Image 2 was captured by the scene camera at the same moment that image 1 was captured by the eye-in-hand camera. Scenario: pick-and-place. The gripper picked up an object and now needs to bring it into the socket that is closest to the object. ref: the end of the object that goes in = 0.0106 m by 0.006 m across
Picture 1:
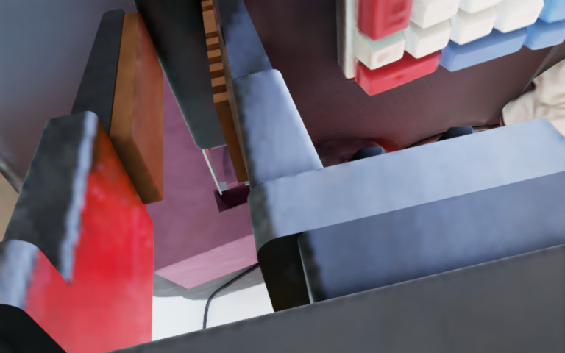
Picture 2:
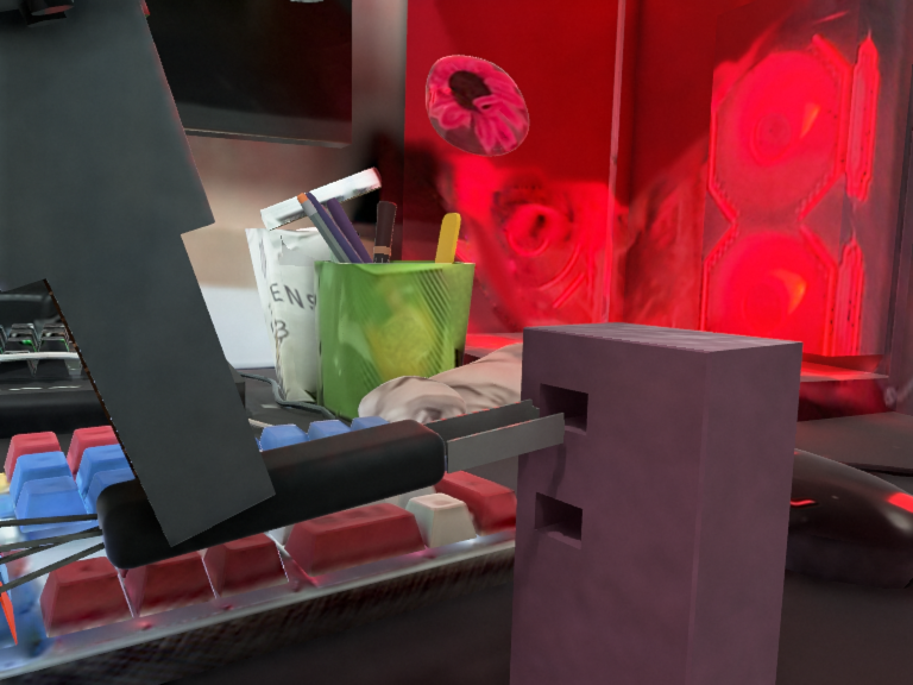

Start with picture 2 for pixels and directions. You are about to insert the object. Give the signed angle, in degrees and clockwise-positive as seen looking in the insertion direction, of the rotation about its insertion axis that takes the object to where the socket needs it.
-5.0°
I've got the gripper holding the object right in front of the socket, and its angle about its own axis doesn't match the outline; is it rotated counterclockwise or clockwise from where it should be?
It's rotated 5.0° clockwise from where it should be.
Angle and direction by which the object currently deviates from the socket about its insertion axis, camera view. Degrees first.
5.0° clockwise
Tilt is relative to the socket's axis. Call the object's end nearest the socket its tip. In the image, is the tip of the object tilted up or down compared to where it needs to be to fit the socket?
up
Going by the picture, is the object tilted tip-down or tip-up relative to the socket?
tip-up
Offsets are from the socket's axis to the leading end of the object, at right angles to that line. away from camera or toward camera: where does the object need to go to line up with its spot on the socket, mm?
toward camera, 2.2 mm
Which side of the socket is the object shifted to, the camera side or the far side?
The far side, 2.2 mm.
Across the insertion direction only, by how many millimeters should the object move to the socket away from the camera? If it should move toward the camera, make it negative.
-2.2 mm
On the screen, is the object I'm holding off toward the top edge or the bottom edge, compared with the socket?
bottom
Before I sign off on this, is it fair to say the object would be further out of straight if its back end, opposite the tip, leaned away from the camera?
Yes
